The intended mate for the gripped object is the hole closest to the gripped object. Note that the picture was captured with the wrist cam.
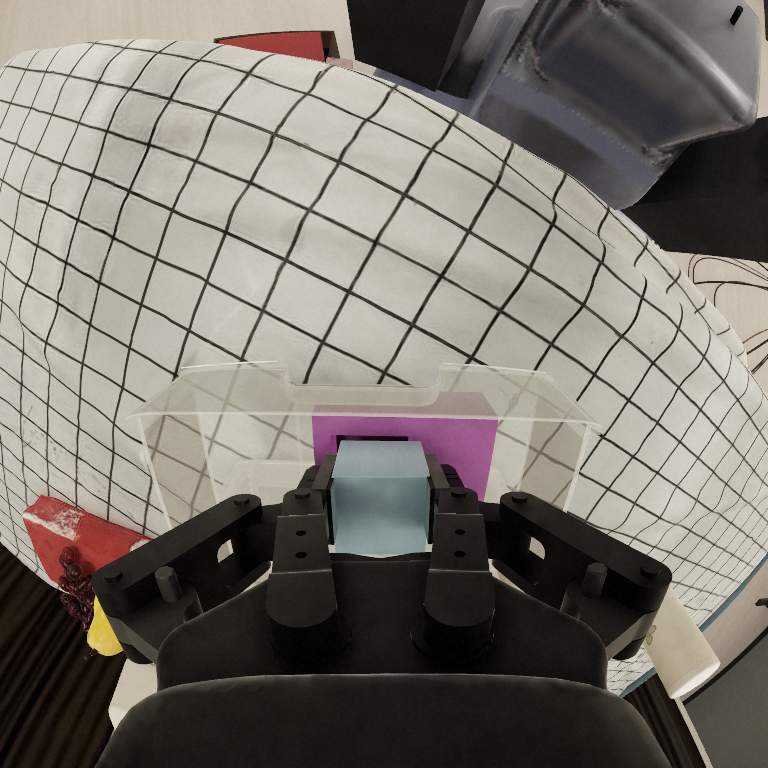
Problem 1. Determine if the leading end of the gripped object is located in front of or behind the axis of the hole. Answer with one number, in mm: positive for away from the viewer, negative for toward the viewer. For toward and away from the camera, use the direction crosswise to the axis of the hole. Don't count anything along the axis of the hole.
-0.4
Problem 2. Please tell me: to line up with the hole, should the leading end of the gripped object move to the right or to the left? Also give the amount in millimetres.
4.3 mm left
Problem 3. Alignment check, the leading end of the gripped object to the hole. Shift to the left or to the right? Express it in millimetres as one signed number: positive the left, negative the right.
4.3
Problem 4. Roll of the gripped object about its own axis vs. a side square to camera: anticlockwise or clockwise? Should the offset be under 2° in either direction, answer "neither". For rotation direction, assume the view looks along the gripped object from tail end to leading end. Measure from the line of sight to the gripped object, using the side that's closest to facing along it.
neither
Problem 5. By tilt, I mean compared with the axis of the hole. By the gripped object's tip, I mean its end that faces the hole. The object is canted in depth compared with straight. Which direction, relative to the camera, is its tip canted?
Away from the camera
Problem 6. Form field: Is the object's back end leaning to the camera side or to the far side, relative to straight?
The back end leans 7° to the camera side.
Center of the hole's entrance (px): [371, 470]
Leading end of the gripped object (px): [380, 476]
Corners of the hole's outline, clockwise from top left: [330, 434], [412, 436], [408, 502], [333, 500]
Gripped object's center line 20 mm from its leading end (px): [380, 498]
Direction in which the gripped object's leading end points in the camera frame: [-0.01, -0.22, 0.97]
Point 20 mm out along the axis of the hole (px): [370, 496]
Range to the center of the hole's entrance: 17.5 cm
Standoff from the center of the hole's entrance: 5.1 mm
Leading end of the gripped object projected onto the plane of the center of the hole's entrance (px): [380, 470]
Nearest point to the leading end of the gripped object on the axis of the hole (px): [370, 476]
